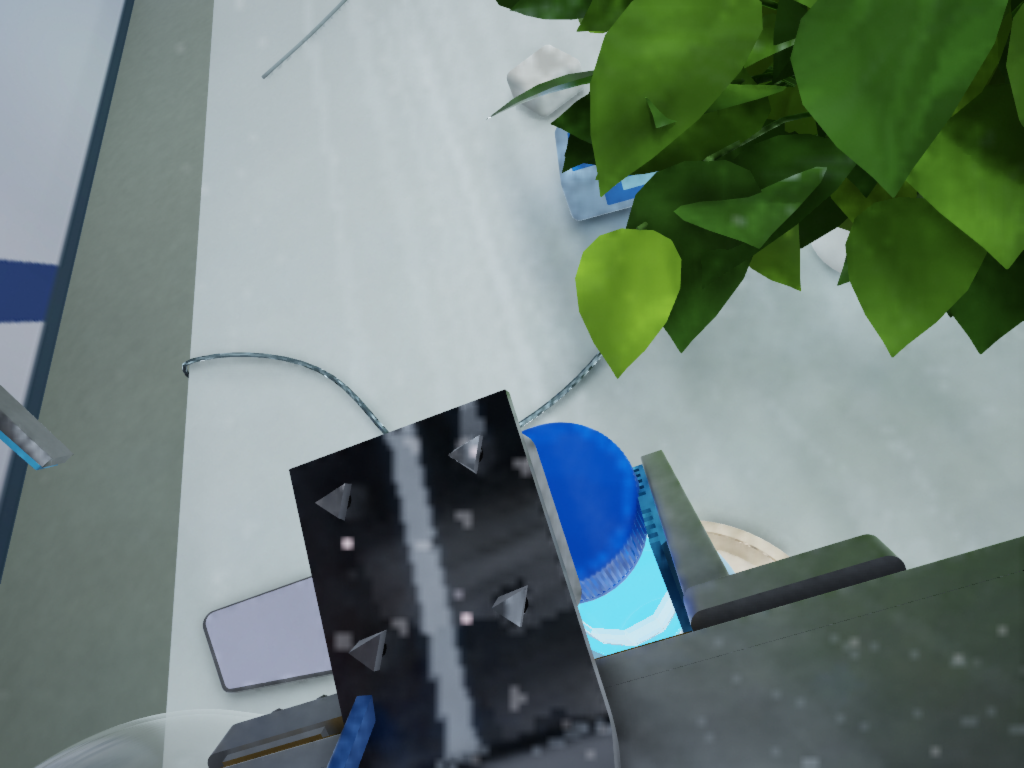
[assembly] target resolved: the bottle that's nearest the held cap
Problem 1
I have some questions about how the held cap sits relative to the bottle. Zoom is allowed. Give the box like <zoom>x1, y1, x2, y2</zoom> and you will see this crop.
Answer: <zoom>460, 420, 750, 710</zoom>
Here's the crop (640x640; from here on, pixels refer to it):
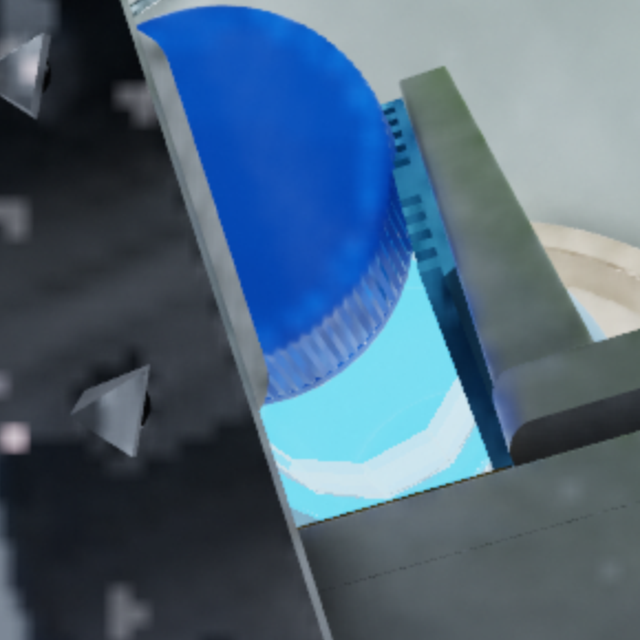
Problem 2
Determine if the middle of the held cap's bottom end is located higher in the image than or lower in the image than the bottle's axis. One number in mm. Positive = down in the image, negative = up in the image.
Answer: -6.2
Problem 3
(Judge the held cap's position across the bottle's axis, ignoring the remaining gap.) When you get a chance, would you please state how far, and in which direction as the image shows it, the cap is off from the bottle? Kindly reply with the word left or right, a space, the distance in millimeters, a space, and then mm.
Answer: left 6.2 mm
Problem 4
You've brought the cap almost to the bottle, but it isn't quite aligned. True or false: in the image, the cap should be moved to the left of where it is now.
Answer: False
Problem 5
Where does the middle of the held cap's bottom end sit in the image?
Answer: [241, 232]
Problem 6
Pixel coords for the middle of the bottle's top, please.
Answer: [331, 327]
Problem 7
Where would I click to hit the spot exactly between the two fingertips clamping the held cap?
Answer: [247, 228]
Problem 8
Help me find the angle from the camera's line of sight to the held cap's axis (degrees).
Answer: 23
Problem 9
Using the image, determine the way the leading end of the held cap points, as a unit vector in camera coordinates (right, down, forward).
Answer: [0.30, 0.50, 0.81]
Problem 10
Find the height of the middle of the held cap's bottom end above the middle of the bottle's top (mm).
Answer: 20.9
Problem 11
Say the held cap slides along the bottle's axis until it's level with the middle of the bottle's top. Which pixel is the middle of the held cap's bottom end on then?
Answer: [280, 283]
